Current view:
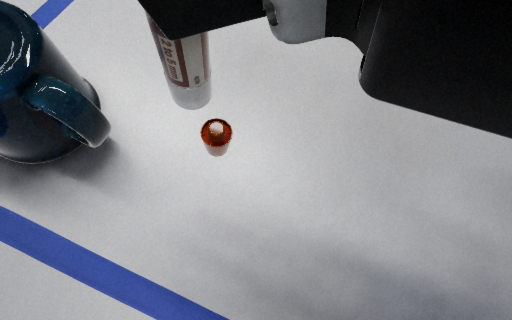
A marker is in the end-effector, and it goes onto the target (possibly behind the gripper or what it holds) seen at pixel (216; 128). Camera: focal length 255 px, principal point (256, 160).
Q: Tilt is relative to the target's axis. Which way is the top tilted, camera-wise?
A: Toward the camera.
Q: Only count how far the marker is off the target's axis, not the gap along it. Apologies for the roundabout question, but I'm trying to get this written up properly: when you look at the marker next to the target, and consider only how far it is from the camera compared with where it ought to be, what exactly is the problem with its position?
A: It's too far from the camera
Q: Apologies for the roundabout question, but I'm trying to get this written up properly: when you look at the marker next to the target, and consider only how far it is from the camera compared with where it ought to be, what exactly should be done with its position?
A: Move it closer to the camera
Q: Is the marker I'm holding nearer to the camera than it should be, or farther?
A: It's farther than it should be.
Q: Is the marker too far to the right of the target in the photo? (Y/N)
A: N
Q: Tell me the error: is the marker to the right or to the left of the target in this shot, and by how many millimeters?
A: To the left, 10.1 millimeters
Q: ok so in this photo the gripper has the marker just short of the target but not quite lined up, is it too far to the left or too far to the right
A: too far to the left
